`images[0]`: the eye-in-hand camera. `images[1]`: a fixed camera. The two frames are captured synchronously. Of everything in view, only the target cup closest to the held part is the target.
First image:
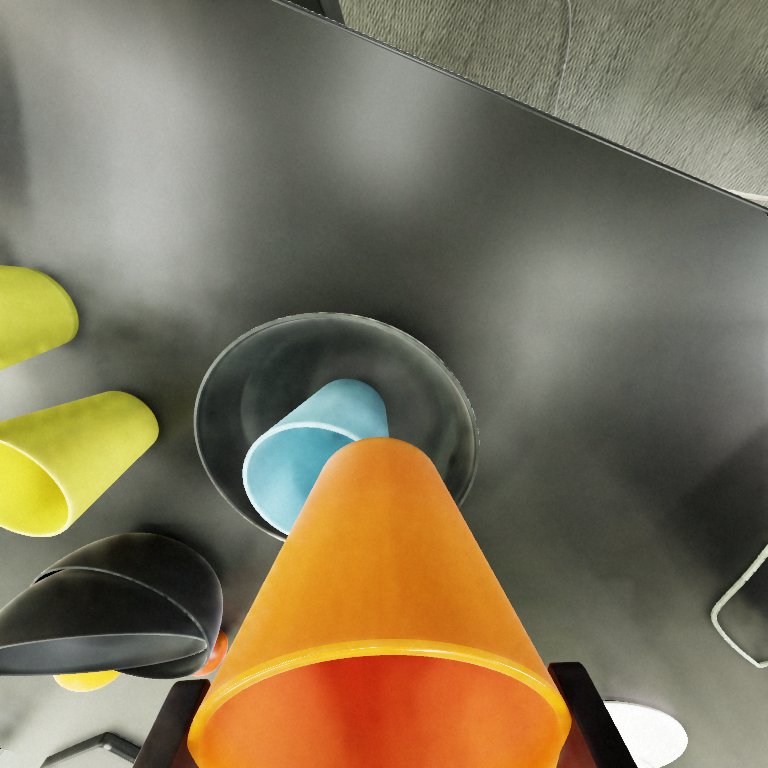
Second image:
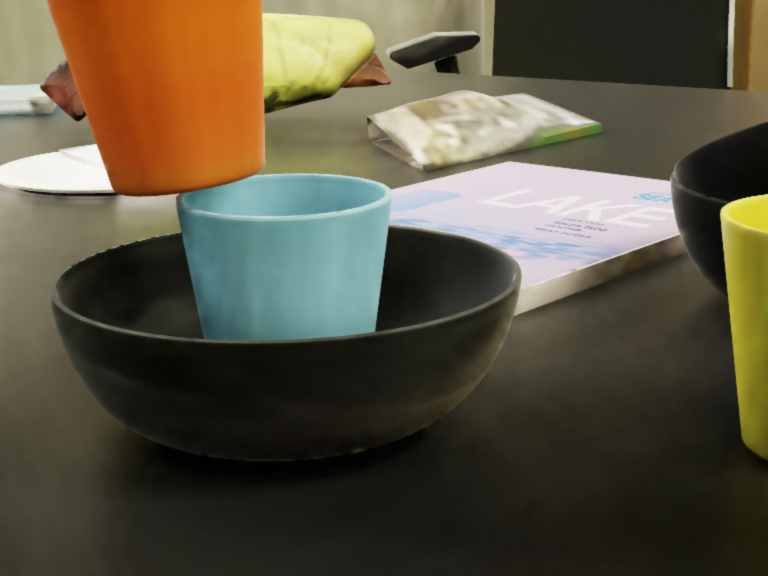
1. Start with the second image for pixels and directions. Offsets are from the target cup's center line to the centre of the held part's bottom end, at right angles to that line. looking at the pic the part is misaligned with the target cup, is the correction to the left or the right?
to the right

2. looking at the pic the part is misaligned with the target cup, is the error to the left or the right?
to the left

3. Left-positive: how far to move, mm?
-33.5 mm

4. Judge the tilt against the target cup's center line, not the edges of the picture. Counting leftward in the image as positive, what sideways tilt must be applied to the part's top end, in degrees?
-7°

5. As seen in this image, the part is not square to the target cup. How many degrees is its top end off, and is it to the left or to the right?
7 degrees, to the left

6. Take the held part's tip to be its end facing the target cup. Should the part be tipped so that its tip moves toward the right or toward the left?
Its tip should move toward the left.
